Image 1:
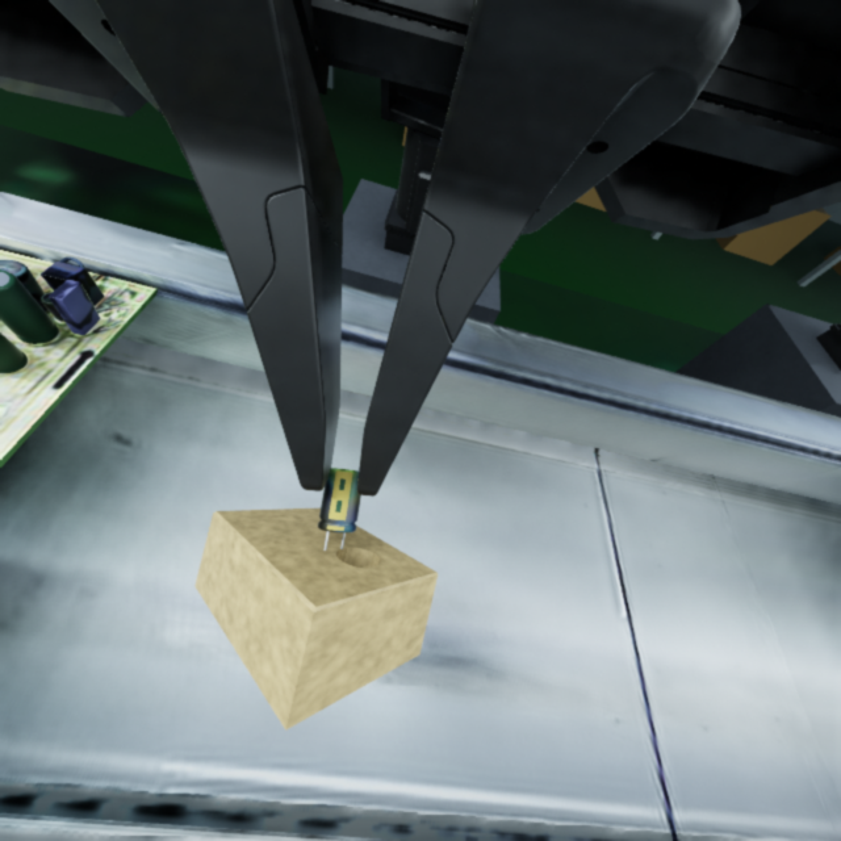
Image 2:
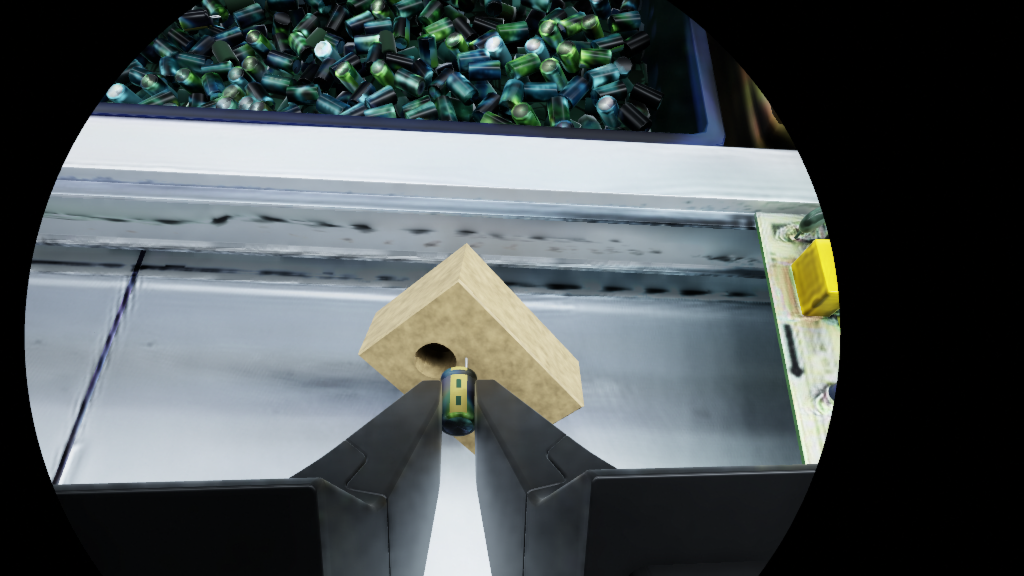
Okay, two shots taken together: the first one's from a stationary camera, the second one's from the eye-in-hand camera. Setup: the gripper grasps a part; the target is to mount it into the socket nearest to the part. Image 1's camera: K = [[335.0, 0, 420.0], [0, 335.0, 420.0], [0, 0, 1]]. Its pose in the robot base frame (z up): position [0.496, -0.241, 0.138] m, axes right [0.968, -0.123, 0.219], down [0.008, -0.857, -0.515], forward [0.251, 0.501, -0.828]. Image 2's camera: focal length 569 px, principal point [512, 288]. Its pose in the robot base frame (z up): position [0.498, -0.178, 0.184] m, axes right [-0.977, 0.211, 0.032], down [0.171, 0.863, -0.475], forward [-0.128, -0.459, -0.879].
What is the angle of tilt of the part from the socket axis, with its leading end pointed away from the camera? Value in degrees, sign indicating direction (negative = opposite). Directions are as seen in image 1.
-11.5

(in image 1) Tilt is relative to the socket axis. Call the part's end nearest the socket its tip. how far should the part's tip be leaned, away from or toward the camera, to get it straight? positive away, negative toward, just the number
+11.5°

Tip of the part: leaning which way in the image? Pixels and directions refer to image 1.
Right

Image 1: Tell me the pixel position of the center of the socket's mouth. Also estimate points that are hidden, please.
[358, 557]

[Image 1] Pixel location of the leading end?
[333, 550]

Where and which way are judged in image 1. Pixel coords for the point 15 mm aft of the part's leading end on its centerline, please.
[344, 480]

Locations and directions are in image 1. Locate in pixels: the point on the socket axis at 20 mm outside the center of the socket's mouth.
[379, 467]

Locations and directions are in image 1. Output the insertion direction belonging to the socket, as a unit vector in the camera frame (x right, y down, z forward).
[-0.23, 0.97, -0.03]

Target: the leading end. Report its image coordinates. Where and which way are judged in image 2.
[459, 363]

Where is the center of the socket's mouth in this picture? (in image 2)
[435, 360]

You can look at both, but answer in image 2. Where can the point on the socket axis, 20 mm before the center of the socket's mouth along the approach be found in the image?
[421, 420]

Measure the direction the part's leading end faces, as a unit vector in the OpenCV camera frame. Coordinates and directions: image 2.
[-0.06, -0.66, 0.75]

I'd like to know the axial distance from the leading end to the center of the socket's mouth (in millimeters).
0.5 mm

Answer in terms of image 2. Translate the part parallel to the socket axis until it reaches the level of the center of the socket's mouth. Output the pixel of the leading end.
[459, 362]

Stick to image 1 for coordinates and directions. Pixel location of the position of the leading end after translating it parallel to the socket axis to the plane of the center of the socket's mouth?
[333, 552]
